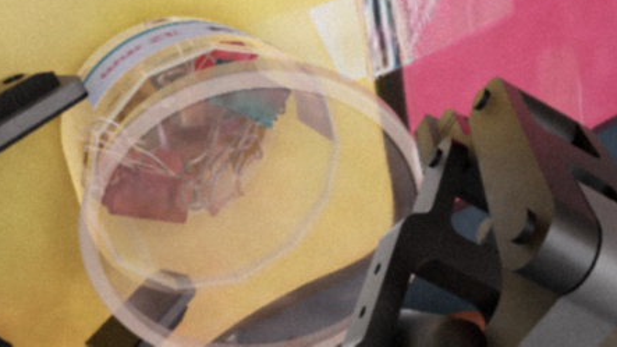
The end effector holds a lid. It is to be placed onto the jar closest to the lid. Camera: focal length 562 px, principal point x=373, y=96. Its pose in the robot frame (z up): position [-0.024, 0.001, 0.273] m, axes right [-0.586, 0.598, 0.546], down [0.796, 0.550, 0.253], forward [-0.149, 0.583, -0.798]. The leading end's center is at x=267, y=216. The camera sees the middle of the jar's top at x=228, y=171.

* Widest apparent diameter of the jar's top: 267 px
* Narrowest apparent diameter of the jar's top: 224 px
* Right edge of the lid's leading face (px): x=424, y=203
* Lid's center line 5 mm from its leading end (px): x=267, y=225
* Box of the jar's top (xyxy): [86, 46, 338, 288]
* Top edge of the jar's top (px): x=217, y=46
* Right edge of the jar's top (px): x=338, y=144
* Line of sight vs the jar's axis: 30 degrees
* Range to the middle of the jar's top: 20.8 cm
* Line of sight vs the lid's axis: 33 degrees
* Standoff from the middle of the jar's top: 37.2 mm
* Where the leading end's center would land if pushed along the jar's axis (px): x=225, y=171
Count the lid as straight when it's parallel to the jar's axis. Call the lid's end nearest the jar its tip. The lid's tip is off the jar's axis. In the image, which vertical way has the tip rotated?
Up
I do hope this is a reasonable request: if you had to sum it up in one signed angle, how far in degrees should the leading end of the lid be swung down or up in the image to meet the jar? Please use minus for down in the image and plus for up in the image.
-4°
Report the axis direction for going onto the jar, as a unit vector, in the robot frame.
[0.00, 0.00, -1.00]
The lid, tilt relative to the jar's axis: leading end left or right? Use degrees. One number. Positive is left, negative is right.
-21
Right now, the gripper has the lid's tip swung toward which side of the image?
Right
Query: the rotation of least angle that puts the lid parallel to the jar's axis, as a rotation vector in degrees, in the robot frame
[-12, -18, 0]
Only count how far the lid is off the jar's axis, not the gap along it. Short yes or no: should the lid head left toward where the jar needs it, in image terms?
No
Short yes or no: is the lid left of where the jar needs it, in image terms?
Yes
